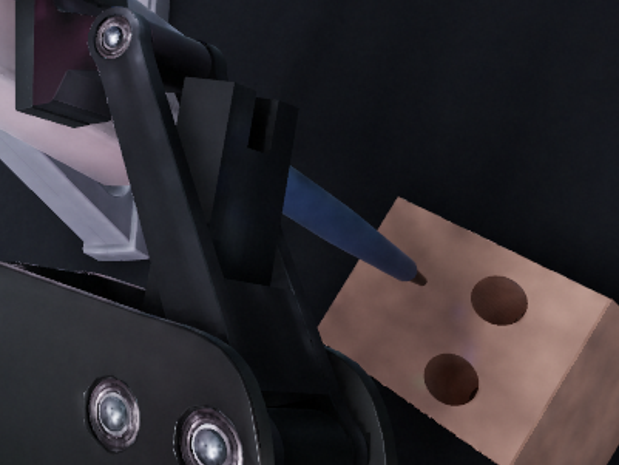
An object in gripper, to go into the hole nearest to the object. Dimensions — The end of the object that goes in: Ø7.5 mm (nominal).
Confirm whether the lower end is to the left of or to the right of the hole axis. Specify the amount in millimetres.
left, 7.5 mm
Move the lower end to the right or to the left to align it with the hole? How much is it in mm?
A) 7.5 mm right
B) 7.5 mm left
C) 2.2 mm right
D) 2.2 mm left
A
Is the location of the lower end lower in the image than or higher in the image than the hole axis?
lower
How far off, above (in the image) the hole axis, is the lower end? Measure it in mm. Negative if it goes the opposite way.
-2.5
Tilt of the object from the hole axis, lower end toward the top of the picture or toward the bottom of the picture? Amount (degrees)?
up, 1.4°
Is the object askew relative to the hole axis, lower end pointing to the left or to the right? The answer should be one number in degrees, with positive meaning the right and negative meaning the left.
1.4
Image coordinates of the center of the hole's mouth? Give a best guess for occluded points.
[498, 300]
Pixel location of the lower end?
[421, 280]
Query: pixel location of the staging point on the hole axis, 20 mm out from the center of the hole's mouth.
[465, 273]
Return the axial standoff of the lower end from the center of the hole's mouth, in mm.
29.6 mm
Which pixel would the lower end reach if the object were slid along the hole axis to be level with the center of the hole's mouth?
[472, 320]
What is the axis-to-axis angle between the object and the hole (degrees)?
2.0°
